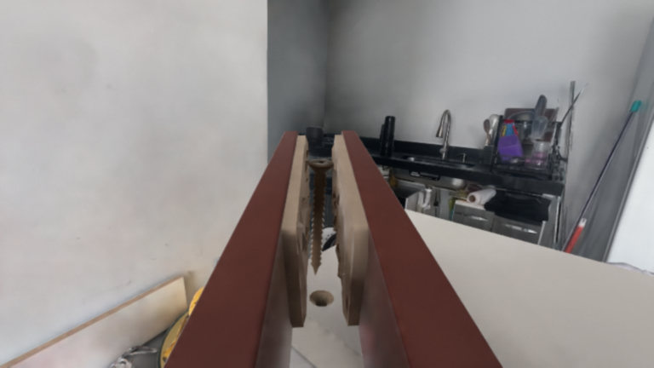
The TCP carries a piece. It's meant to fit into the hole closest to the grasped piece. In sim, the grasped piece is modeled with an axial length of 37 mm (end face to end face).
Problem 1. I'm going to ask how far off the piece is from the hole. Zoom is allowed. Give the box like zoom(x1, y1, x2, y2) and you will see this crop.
zoom(240, 160, 420, 340)
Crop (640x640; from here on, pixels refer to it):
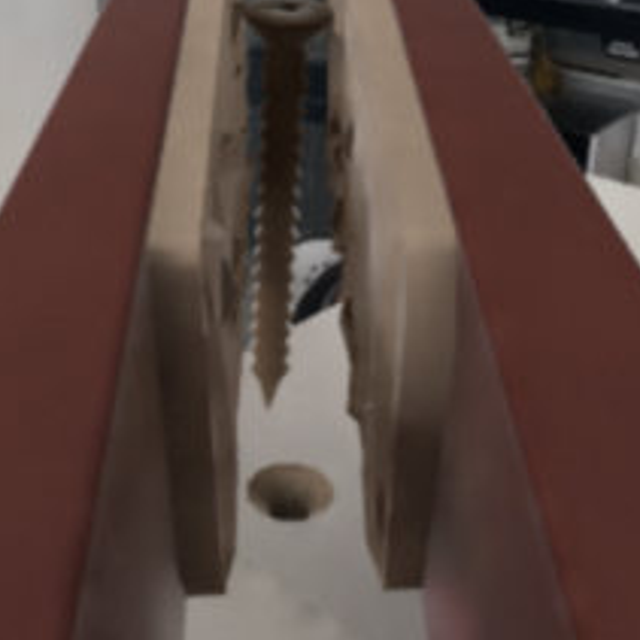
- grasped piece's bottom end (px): (267, 411)
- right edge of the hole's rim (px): (327, 492)
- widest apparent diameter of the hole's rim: 74 px
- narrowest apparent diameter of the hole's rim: 49 px
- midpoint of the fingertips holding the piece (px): (286, 41)
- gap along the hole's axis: 7 mm
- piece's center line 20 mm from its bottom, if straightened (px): (277, 197)
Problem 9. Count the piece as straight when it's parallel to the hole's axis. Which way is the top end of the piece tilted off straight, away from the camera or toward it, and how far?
Toward the camera, 6 degrees
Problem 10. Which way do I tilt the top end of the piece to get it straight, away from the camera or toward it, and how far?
Away from the camera, 6 degrees
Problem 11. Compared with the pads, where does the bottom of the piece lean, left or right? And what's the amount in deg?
left, 4°
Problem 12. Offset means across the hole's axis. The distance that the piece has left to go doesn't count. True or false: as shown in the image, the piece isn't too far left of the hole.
False
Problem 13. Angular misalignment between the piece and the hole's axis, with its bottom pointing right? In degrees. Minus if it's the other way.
0
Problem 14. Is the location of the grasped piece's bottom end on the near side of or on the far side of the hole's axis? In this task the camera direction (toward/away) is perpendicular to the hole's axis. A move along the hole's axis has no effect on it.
far side
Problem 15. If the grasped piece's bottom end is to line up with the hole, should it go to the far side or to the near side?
near side
